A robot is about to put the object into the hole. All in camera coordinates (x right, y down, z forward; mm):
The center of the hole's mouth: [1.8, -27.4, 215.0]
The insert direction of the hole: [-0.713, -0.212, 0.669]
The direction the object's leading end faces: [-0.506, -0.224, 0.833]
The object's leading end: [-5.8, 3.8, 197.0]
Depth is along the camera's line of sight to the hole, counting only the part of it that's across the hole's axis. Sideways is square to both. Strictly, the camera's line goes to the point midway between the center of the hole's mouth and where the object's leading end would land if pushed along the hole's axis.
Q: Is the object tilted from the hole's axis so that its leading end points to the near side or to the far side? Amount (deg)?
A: far side, 15°
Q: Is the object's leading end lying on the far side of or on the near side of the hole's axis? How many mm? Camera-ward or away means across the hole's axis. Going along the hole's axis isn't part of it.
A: near side, 14.5 mm
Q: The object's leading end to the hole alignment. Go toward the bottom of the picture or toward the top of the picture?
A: up
